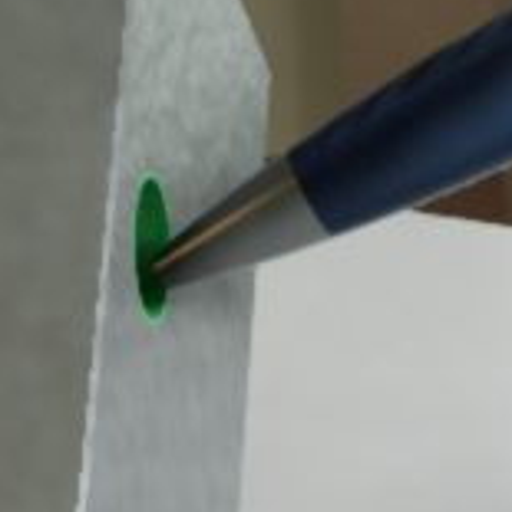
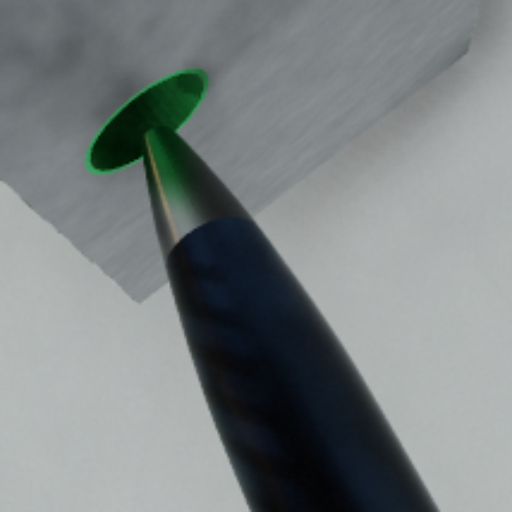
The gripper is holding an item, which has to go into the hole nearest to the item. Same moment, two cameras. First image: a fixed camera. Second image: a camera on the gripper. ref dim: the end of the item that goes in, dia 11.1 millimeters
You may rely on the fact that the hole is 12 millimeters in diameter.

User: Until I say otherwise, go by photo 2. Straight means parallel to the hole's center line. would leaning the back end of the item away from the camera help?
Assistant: yes
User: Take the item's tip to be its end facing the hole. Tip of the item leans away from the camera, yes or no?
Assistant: Yes
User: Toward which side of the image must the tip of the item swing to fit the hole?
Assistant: Left
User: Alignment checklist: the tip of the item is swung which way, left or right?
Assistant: right
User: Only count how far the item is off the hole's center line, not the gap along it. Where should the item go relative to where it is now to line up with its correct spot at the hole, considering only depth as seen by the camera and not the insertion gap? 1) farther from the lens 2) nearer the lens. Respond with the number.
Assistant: 2
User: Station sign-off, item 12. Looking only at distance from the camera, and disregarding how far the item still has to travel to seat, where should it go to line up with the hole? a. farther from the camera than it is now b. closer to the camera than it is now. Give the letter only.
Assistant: b
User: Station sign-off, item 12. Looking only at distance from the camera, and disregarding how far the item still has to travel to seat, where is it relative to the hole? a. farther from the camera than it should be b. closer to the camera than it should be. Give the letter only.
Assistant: a
